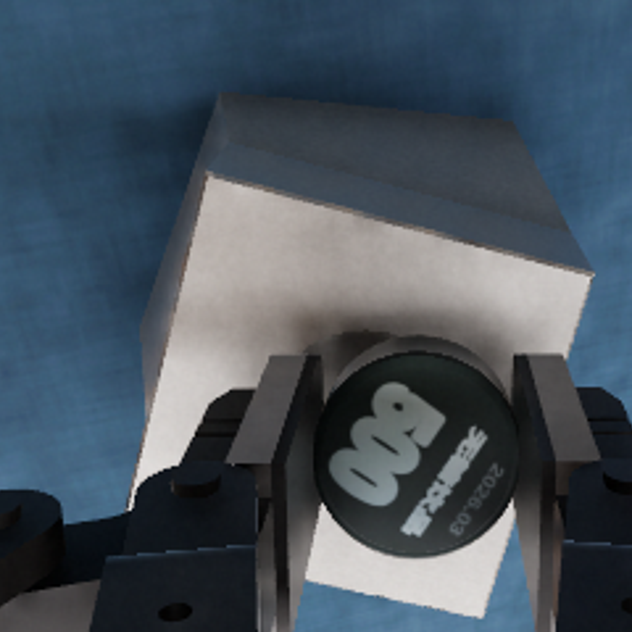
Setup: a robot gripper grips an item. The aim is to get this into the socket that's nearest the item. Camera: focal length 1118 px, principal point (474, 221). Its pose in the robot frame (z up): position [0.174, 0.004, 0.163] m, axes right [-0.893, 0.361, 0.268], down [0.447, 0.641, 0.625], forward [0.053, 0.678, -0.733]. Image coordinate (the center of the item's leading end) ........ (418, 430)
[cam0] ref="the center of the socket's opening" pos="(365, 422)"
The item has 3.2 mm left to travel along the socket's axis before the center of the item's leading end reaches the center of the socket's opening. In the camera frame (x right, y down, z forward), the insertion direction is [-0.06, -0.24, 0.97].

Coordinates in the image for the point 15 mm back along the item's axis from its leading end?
(417, 457)
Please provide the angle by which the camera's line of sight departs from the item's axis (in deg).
13.4 degrees
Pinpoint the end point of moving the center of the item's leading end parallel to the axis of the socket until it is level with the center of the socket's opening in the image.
(417, 421)
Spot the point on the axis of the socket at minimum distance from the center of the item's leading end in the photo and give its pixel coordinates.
(364, 432)
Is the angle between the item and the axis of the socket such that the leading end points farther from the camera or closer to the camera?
Farther
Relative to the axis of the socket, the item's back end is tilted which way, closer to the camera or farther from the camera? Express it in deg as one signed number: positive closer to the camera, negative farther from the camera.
11.3
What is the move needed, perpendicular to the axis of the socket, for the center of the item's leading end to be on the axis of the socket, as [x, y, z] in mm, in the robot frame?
[7.0, -3.0, -1.6]
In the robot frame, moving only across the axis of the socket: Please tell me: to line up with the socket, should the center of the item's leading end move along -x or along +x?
+x
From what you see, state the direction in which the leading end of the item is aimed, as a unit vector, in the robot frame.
[0.07, 0.63, -0.77]
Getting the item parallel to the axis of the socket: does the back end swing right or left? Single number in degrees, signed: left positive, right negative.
-1.6
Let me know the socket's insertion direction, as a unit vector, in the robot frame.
[0.00, 0.48, -0.88]
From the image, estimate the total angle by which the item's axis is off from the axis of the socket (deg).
11.4 degrees
